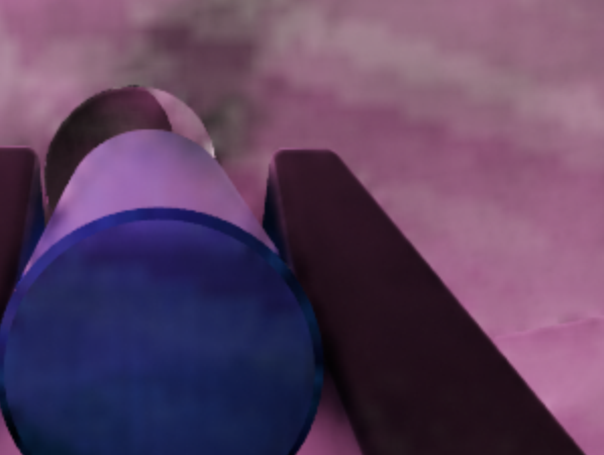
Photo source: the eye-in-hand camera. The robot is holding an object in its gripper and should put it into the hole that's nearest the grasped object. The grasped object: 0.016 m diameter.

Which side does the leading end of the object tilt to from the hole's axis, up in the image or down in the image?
down
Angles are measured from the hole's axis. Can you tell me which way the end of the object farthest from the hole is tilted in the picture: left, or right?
Left
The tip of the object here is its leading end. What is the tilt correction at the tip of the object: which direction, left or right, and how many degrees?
Left, 15°
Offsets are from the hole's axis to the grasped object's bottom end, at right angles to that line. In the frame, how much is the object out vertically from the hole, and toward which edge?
2.6 mm, toward the bottom edge
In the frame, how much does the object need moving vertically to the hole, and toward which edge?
2.6 mm, toward the top edge
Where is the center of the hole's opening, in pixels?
(131, 174)
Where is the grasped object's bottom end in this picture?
(149, 215)
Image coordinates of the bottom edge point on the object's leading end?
(149, 299)
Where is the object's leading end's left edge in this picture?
(62, 216)
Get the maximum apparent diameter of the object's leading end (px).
173
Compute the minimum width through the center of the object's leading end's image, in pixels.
170
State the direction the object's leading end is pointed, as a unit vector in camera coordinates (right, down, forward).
[0.00, -0.14, 0.99]
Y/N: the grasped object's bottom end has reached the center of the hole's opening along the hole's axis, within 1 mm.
no
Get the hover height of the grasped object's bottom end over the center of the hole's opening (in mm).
6.8
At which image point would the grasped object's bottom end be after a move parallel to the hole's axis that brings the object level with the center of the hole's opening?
(130, 200)
